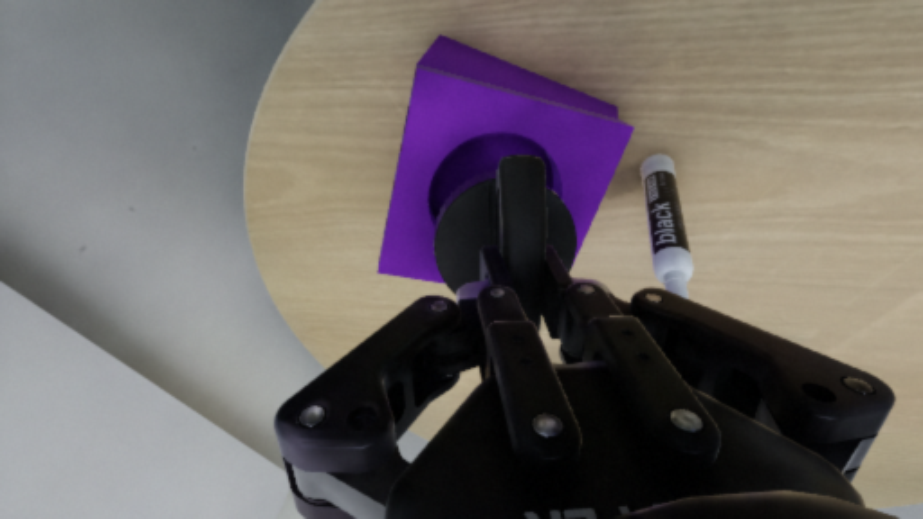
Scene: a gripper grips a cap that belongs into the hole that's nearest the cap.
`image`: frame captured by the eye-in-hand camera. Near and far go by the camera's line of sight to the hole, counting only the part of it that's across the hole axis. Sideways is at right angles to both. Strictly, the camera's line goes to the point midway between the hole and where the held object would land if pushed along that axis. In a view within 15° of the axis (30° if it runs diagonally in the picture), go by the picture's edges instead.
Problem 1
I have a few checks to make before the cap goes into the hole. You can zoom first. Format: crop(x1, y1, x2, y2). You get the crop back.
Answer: crop(340, 50, 730, 440)
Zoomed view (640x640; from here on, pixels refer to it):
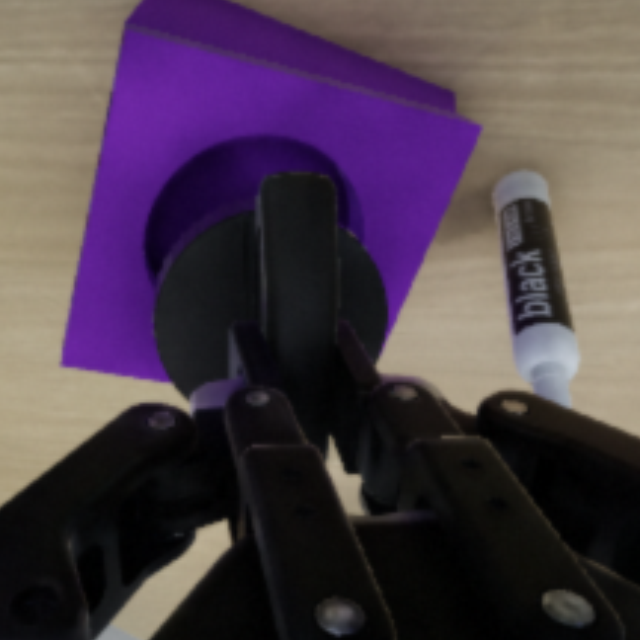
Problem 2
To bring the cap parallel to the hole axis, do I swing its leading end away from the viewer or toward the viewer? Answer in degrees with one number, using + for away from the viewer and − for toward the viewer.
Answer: -12
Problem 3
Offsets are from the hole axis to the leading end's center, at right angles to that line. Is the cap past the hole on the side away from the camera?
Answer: Yes
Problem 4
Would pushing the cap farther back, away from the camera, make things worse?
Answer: Yes
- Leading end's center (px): (262, 305)
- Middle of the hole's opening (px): (255, 246)
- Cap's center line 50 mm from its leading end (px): (289, 362)
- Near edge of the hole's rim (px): (211, 145)
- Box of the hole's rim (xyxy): [143, 134, 363, 342]
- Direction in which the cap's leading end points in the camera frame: [-0.05, -0.33, 0.94]
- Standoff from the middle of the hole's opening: 12.4 mm
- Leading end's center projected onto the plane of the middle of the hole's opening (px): (255, 288)
